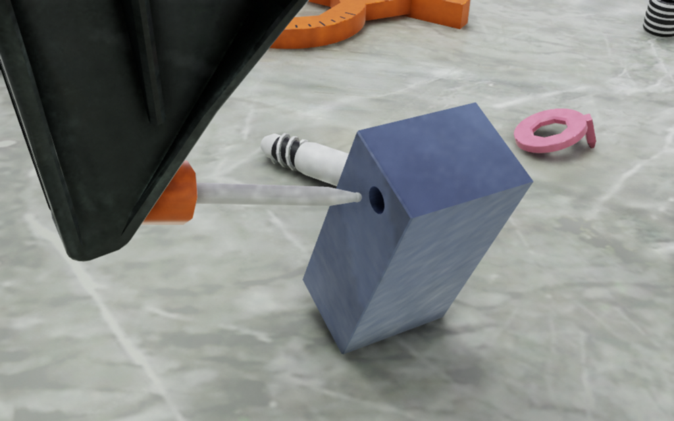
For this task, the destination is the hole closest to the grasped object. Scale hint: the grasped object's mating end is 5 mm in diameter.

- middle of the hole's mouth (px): (376, 200)
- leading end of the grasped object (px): (361, 197)
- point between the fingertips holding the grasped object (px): (134, 201)
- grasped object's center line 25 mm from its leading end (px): (275, 195)
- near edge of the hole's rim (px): (383, 198)
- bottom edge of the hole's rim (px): (380, 214)
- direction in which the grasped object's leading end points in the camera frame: [0.86, 0.01, 0.51]
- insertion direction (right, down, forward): [0.87, -0.25, 0.43]
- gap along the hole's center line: 4 mm
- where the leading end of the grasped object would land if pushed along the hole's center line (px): (374, 193)
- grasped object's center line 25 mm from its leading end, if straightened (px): (275, 221)
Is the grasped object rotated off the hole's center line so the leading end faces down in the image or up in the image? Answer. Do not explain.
down
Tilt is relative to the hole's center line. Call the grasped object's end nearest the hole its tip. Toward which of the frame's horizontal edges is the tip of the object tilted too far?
Toward the bottom edge
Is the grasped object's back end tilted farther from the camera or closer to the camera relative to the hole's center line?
closer
